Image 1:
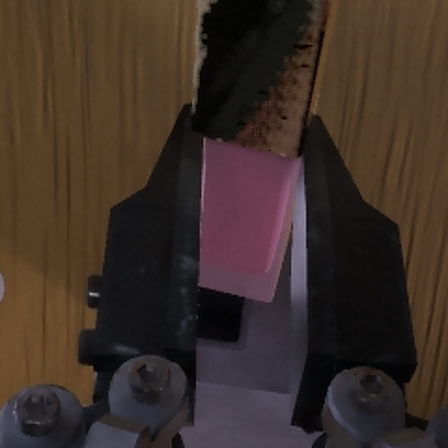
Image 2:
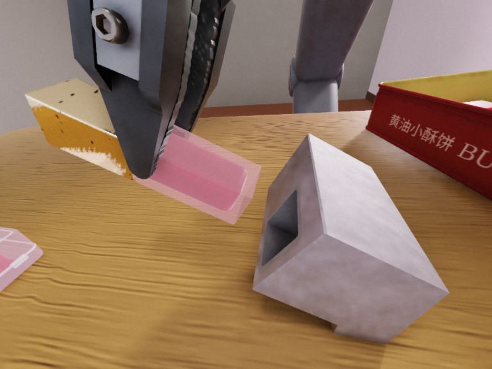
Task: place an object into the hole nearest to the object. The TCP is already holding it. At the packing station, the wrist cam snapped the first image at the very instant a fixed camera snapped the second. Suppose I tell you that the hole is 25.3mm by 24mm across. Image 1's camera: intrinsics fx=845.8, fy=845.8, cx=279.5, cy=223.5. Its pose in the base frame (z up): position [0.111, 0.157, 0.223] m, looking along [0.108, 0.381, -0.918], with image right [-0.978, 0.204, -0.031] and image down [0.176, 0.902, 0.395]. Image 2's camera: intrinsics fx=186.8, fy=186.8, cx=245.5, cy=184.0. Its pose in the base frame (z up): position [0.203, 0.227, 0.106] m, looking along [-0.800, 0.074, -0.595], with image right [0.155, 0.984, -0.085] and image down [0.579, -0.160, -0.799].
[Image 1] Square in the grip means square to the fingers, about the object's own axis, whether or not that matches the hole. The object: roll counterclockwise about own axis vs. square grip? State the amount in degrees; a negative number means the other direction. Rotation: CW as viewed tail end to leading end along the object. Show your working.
Across its leading end, its midline runs from [195, 246] to [281, 266]
Square in the fingers, that would run from [193, 254] to [282, 258]
So it's rolled about 13° clockwise
Answer: -13

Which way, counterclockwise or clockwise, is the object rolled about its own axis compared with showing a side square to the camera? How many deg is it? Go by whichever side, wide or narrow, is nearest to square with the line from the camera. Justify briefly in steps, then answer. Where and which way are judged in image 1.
Across its leading end, its midline runs from [195, 246] to [281, 266]
Square to the camera, that would run from [194, 250] to [282, 262]
So it's rolled about 7° clockwise
Answer: clockwise, 7 degrees

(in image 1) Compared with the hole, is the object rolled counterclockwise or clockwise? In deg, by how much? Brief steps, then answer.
Across its leading end, its midline runs from [195, 246] to [281, 266]
Matched to the hole, that would run from [194, 250] to [282, 263]
So it's rolled about 6° clockwise
Answer: clockwise, 6 degrees

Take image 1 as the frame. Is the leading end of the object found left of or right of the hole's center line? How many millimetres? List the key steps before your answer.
Leading end at [238, 256], hole at [194, 289]
Gap along the axis ≈ 15.7 mm
Pushed straight in, it lands at [233, 294]
Its miss has a component of 39.2 px right
Scale that way ≈ 4.24 px/mm
Offset = 39.2 / 4.24 = 9.2 mm
Answer: right, 9.2 mm

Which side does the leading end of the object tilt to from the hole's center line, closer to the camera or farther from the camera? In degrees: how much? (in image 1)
closer, 1 degree
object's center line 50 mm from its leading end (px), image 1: [260, 90]
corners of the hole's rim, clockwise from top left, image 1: [154, 239], [251, 253], [238, 343], [133, 328]
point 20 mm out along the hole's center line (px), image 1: [197, 240]
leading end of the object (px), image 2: [248, 196]
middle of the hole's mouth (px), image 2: [279, 227]
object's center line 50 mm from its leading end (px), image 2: [137, 145]
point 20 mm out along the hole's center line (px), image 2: [234, 206]
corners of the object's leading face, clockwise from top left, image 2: [262, 165], [252, 199], [234, 226], [245, 194]
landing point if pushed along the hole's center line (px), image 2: [279, 211]

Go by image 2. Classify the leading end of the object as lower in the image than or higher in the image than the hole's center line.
higher

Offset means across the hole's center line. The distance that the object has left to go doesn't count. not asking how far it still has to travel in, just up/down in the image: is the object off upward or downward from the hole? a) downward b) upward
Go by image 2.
b

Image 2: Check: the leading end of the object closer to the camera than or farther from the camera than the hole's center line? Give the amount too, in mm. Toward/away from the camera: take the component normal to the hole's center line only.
farther, 6.9 mm

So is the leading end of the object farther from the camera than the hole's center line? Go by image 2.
yes
